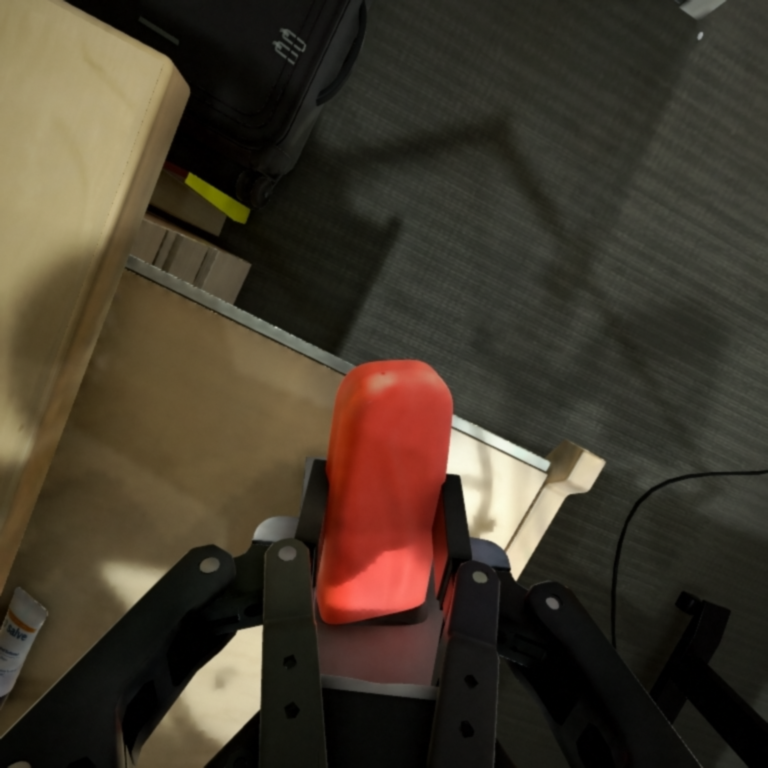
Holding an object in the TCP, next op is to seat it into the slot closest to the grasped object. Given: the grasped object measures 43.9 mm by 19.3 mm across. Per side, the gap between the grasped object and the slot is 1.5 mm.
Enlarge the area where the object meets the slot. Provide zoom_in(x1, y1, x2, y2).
zoom_in(150, 270, 560, 680)
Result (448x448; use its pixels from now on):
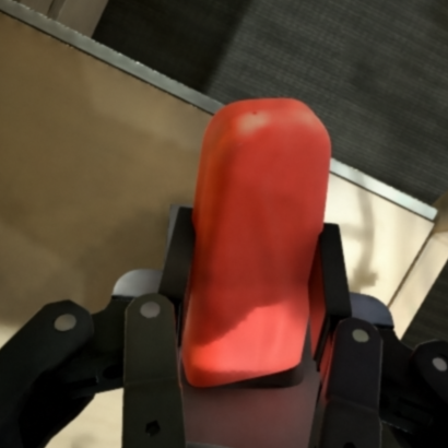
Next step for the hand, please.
Twist the object 12.9° clockwise, as seen from its back end. Then slide it straight in.
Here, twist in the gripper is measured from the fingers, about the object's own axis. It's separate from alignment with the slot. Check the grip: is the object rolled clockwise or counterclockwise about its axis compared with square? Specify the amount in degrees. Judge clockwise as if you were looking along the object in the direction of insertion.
counterclockwise, 18.9°
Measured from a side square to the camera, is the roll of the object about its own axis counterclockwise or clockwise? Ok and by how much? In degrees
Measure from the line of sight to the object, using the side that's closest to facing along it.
counterclockwise, 21.6°
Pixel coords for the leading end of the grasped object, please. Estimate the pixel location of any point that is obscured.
(241, 356)
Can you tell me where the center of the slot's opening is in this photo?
(241, 360)
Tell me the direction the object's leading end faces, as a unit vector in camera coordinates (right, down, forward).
[-0.09, 0.87, 0.48]
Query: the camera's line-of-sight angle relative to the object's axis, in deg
36.7°
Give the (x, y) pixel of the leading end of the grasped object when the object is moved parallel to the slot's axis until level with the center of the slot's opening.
(241, 361)
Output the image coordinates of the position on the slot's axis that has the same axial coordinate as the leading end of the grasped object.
(242, 356)
